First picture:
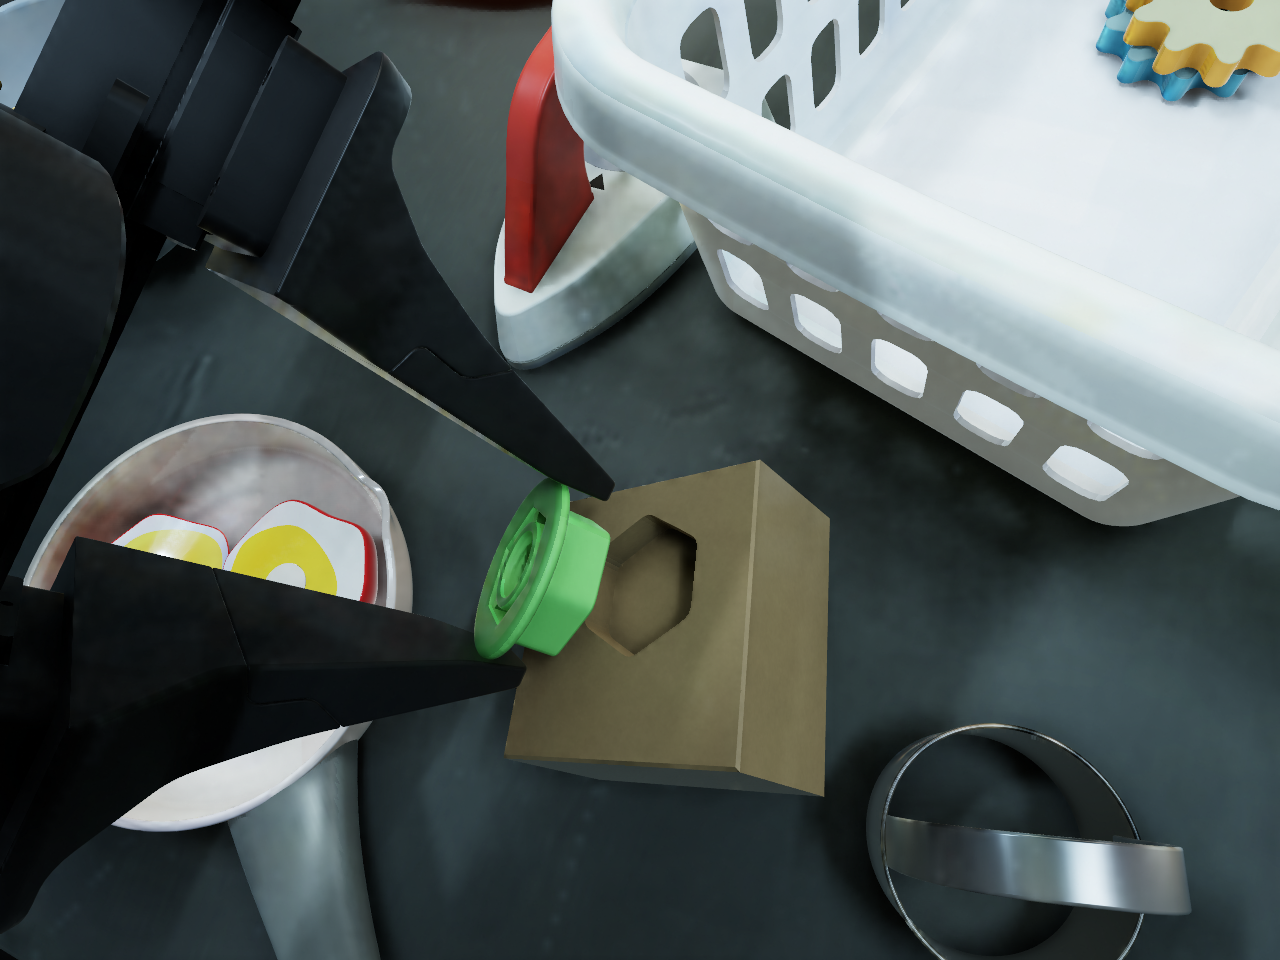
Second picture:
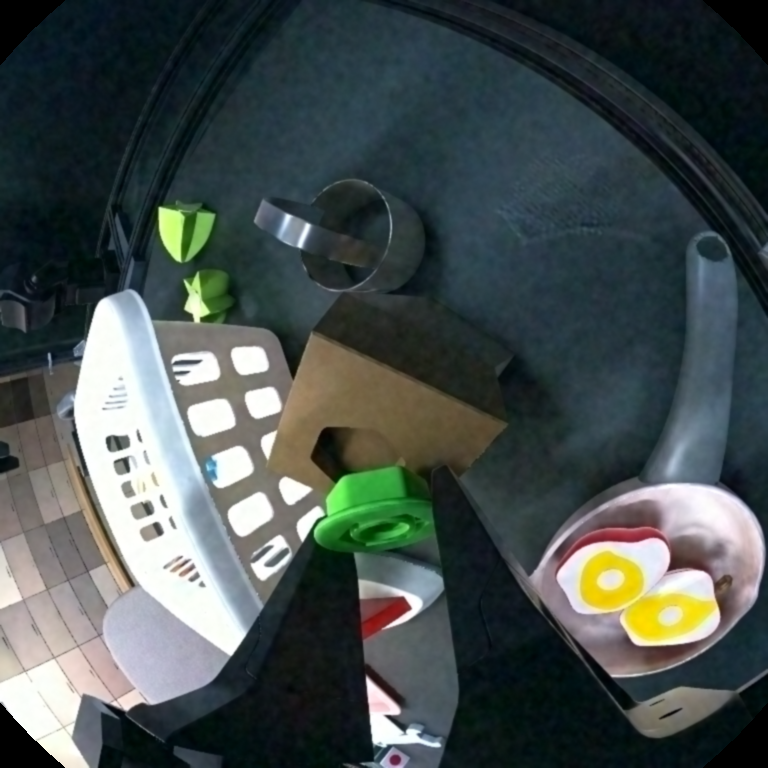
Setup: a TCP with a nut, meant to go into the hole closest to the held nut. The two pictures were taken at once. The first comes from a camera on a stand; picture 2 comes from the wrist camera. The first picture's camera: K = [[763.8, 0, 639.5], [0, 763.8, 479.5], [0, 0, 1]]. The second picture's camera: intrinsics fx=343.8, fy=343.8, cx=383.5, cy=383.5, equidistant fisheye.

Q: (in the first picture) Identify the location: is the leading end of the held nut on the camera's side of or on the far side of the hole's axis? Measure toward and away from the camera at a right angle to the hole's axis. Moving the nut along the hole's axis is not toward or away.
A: Far side
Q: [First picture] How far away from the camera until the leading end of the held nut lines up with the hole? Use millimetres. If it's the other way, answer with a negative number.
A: -4.6
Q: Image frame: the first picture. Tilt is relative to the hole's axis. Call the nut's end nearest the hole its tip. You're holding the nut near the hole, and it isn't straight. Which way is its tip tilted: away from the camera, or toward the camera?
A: toward
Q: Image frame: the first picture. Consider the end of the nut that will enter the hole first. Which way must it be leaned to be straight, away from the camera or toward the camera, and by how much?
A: Away from the camera, 22°
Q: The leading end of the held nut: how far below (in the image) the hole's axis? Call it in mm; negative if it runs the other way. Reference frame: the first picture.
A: +5.9
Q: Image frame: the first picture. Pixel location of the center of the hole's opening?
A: (638, 582)
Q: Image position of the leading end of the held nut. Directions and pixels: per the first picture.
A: (574, 586)
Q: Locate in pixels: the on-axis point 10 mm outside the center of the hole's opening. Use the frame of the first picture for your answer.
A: (605, 565)
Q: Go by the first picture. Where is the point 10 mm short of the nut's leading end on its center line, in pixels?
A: (526, 567)
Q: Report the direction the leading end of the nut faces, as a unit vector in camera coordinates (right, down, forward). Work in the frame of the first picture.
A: [0.85, 0.39, 0.36]
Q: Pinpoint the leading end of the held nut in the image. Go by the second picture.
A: (376, 490)
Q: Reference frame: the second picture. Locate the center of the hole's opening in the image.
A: (356, 461)
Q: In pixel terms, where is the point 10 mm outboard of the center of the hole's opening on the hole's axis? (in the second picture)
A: (349, 486)
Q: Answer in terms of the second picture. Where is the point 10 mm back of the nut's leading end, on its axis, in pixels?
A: (382, 524)
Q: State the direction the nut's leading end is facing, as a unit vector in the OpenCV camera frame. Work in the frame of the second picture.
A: [-0.17, -0.72, 0.67]
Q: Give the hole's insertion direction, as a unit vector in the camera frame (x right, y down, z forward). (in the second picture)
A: [0.14, -0.54, 0.83]
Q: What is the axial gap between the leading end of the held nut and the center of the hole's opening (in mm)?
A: 10.3 mm
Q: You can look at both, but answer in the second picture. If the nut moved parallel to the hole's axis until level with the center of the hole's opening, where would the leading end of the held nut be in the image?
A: (381, 462)
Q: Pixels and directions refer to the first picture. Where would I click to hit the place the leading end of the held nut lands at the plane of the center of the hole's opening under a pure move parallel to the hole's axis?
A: (610, 603)
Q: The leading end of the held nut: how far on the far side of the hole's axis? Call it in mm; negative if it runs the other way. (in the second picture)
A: -1.8
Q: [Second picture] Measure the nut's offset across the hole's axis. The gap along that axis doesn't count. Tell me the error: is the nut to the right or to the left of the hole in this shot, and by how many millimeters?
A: To the right, 7.3 millimeters
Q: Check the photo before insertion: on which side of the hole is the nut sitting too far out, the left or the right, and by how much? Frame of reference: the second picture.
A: The right, 7.3 mm
